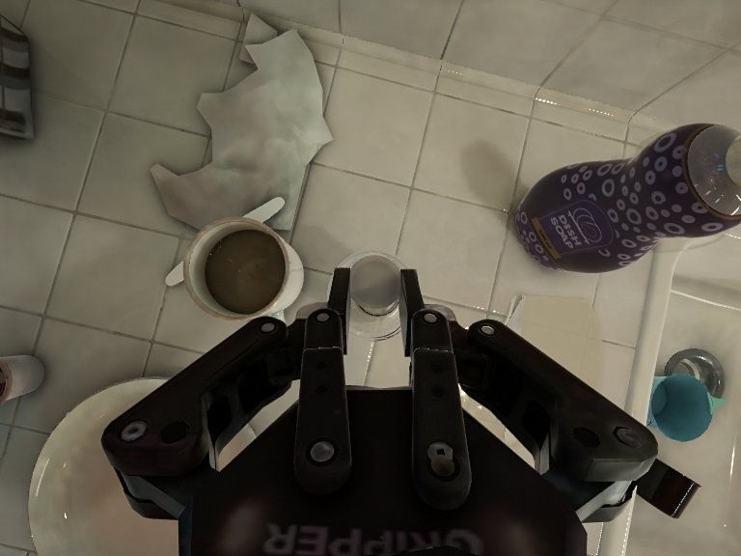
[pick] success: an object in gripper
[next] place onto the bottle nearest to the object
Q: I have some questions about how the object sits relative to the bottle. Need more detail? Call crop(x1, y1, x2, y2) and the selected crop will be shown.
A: crop(300, 220, 440, 360)
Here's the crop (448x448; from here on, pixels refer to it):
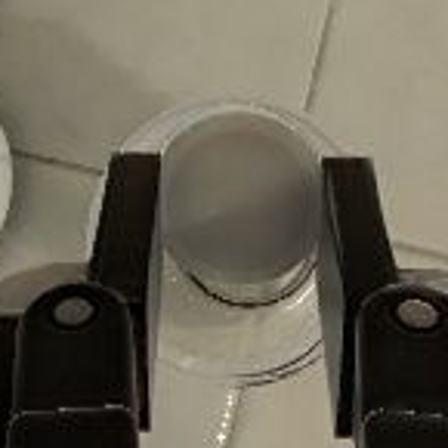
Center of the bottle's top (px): (250, 234)
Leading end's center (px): (236, 188)
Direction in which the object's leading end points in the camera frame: [-0.02, -0.15, 0.99]
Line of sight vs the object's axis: 9°
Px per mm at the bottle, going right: 5.8
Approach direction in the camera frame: [-0.05, 0.06, 1.00]
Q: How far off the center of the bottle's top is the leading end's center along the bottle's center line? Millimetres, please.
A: Can't tell exactly when looking along the axis: roughly 20 to 42 mm. A look from the side would settle it.
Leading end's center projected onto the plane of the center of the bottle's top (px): (227, 197)
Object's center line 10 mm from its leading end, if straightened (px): (240, 183)
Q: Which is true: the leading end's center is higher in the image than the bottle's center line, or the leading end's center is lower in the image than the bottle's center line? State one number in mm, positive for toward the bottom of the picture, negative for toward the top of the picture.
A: -6.3
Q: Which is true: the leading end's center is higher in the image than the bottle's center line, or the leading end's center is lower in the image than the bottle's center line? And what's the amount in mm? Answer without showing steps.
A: 6.3 mm higher
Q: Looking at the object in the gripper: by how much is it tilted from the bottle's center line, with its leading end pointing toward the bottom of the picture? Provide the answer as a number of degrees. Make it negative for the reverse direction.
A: -12
